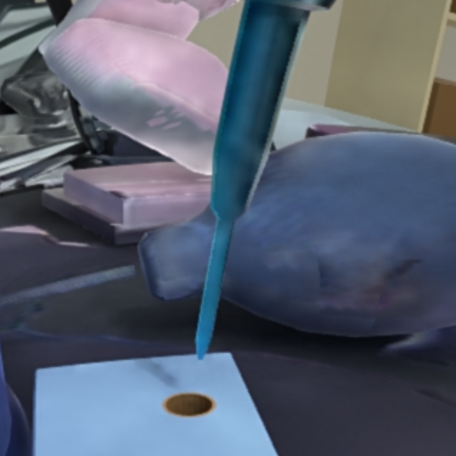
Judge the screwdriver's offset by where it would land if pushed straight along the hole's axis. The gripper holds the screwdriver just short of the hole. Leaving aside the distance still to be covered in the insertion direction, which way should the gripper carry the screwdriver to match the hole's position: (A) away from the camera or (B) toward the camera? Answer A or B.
B

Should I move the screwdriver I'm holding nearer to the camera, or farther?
I should move it nearer.

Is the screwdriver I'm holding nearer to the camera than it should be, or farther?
It's farther than it should be.

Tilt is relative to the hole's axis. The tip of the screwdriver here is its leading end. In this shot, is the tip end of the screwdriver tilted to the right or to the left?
It's tilted to the left.

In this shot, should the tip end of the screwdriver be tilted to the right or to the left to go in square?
It should be tilted to the right.

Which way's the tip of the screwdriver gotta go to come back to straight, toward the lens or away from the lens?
Away

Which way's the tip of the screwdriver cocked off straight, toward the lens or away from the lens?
Toward

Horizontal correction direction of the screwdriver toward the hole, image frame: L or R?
L

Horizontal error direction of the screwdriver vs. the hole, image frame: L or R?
R
